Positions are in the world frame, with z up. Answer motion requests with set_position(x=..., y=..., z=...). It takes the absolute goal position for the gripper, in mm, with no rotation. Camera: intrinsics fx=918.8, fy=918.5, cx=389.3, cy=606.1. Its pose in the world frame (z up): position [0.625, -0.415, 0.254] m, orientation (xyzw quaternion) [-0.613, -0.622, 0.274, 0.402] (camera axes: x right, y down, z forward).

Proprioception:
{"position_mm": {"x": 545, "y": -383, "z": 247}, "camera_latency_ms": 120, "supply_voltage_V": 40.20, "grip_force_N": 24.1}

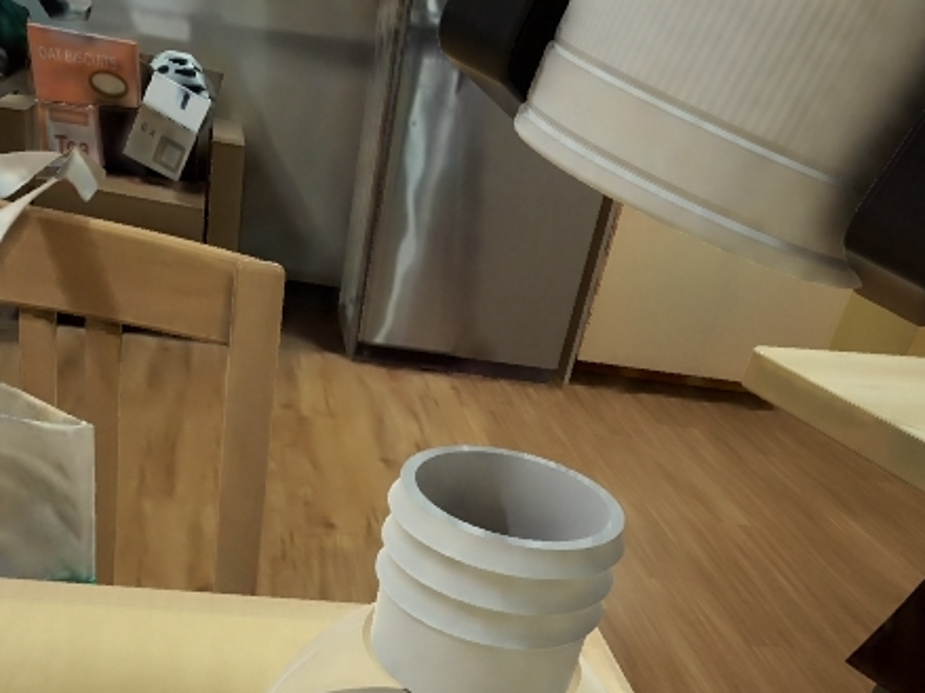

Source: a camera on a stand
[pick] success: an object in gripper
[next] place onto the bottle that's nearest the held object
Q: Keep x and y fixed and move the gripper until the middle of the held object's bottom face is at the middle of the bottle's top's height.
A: set_position(x=545, y=-383, z=215)

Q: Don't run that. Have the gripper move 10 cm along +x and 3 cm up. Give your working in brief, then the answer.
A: Now at {"x": 545, "y": -383, "z": 247}
Move by {"x": 100, "y": 0, "z": 30}
x: 545 + 100 = 645
y: -383 + 0 = -383
z: 247 + 30 = 277
So: set_position(x=645, y=-383, z=277)
